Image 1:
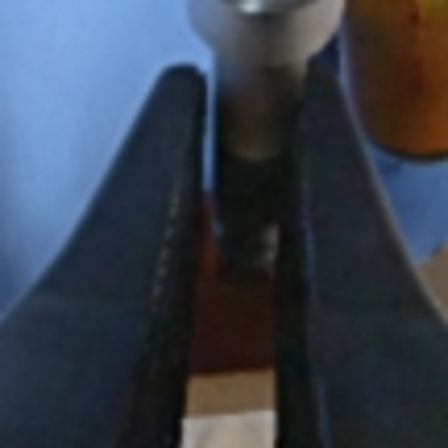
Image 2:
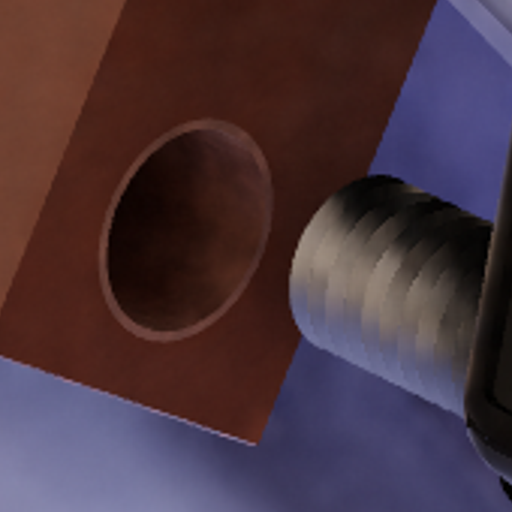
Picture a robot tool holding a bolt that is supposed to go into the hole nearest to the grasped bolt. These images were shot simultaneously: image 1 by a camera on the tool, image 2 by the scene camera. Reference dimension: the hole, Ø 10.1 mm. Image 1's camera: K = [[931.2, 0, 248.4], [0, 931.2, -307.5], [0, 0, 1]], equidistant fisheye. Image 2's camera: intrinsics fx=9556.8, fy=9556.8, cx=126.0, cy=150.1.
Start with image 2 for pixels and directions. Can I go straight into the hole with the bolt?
Not yet. Shift the bolt 0.19 cm down in the image. Then slide it straight in.
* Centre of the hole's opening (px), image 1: (244, 256)
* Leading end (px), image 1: (246, 239)
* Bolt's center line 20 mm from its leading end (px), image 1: (252, 163)
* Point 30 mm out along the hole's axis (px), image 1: (253, 154)
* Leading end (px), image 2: (349, 258)
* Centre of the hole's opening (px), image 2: (186, 230)
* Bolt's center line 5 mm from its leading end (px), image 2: (421, 292)
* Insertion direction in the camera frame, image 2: [-0.66, -0.28, 0.70]
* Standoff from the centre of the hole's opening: 1.02 cm
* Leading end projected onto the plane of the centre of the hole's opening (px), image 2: (204, 196)
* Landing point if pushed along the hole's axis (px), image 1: (243, 268)
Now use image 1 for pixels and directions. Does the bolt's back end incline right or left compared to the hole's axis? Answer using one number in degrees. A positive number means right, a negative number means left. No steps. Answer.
0
